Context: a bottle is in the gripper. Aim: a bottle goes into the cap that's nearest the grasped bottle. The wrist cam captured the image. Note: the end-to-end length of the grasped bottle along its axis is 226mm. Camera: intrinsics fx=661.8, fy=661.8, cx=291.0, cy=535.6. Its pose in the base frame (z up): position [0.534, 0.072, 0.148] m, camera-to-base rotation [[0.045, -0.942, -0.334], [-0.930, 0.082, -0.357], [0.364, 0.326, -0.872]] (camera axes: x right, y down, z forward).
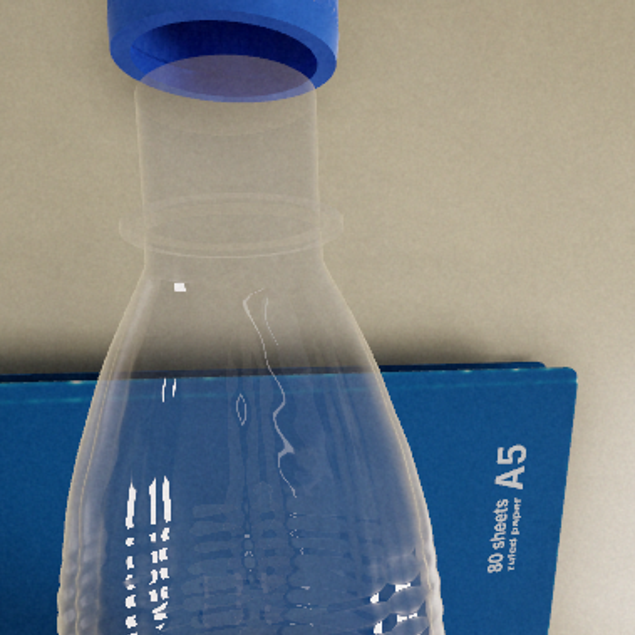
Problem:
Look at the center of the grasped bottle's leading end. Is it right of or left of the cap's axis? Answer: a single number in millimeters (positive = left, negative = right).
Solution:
-0.2
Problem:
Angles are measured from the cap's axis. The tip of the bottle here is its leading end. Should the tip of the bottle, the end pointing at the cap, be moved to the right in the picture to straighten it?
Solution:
Yes
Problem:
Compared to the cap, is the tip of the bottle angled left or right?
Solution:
Left.
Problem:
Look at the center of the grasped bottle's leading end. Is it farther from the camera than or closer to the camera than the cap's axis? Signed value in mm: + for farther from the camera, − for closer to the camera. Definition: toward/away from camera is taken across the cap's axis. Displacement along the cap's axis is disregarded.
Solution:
-2.1
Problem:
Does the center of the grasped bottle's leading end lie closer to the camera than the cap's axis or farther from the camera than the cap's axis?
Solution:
Closer
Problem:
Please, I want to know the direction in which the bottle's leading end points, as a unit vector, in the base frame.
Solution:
[0.99, 0.03, -0.15]
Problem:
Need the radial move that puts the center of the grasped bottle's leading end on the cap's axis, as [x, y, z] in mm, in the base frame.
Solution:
[-0.1, -0.4, -2.1]
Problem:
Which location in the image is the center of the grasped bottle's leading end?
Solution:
(226, 100)
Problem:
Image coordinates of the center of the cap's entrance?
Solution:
(225, 63)
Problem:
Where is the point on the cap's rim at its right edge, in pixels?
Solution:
(317, 69)
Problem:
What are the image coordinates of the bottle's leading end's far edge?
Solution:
(226, 135)
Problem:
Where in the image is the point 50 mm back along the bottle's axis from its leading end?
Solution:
(245, 458)
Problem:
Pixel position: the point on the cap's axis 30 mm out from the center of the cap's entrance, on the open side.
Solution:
(226, 290)
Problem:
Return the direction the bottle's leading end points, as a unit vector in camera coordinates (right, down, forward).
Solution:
[-0.04, -0.98, -0.21]
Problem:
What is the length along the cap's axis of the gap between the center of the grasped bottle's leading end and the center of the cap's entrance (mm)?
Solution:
5.2 mm
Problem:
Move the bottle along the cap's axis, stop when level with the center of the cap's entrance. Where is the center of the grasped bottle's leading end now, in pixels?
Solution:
(226, 57)
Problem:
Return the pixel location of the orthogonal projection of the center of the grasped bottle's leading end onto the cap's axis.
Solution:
(225, 105)
